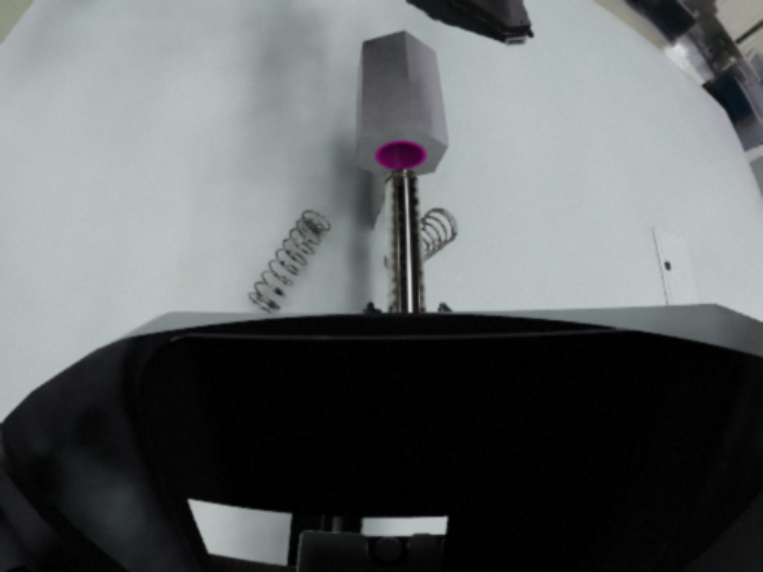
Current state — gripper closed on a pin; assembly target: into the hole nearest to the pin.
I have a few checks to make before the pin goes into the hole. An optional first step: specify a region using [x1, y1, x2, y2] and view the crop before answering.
[300, 120, 490, 310]
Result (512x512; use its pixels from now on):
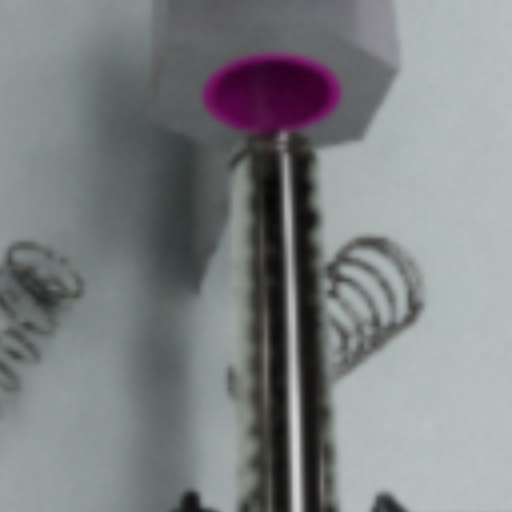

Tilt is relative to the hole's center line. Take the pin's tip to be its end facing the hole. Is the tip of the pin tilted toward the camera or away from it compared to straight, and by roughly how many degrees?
Away from the camera, 5°

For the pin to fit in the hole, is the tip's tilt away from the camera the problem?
Yes

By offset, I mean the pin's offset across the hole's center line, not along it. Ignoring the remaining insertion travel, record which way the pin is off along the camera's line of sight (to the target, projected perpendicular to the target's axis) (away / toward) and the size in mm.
Away, 3.8 mm

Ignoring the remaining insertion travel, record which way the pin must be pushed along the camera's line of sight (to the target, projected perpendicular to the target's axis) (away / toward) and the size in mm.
Toward, 3.8 mm
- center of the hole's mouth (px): (272,95)
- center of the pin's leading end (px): (274,154)
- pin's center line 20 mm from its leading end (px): (279,281)
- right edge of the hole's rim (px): (331,93)
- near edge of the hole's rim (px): (270,60)
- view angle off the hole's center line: 55°
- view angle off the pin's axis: 53°
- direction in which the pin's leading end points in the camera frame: [-0.01, -0.93, 0.36]
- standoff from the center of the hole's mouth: 7.2 mm
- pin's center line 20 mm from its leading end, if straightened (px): (280,287)
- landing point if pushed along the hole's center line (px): (272,111)
